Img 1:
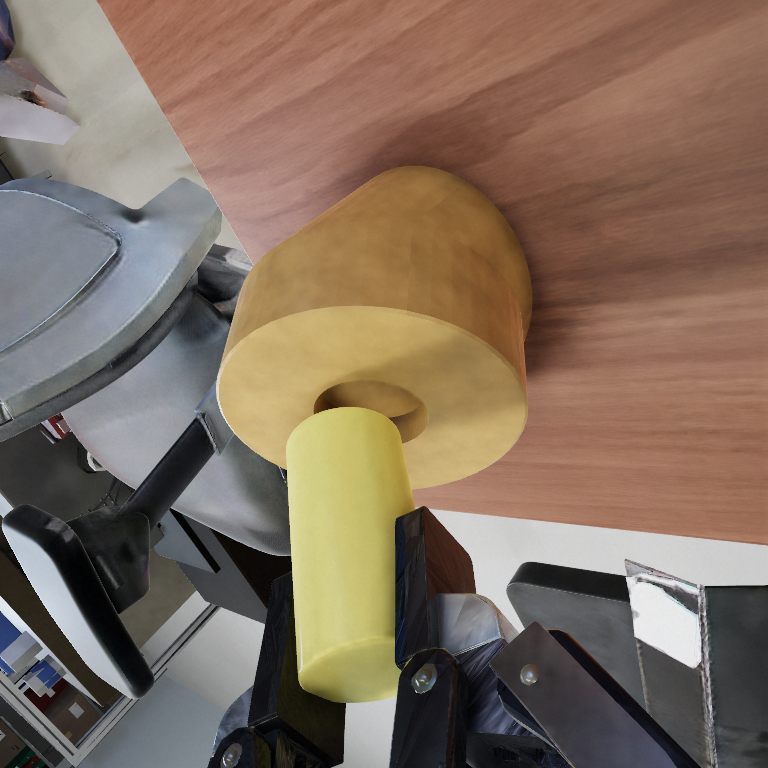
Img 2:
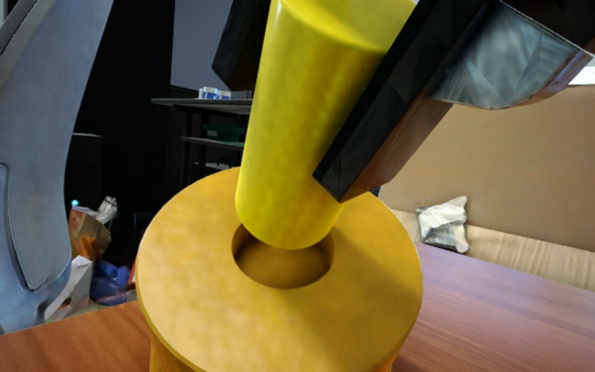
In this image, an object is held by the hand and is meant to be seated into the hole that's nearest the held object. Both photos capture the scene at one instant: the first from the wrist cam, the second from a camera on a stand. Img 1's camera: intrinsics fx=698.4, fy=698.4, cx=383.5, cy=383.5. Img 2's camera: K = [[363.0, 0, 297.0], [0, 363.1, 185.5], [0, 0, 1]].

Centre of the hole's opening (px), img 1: [371, 415]
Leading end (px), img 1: [343, 445]
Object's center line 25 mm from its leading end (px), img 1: [354, 526]
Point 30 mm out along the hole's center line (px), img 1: [361, 516]
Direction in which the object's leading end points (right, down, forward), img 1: [-0.14, -0.70, 0.70]
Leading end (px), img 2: [285, 205]
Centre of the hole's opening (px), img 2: [284, 244]
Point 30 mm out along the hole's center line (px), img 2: [292, 163]
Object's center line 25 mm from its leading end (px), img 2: [308, 146]
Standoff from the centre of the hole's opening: 10.1 mm
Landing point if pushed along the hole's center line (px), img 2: [283, 228]
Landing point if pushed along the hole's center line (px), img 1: [347, 413]
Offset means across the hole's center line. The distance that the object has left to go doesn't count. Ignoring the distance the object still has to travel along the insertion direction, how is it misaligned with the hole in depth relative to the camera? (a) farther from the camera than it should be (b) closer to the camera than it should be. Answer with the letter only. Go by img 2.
a
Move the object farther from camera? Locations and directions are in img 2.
No
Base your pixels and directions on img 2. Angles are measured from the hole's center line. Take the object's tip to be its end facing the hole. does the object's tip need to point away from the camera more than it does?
no
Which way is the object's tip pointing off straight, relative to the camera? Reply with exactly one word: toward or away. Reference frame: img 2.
away
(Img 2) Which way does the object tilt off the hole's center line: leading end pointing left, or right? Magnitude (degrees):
9.6° left
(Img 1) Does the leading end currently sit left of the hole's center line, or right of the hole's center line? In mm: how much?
6.3 mm left
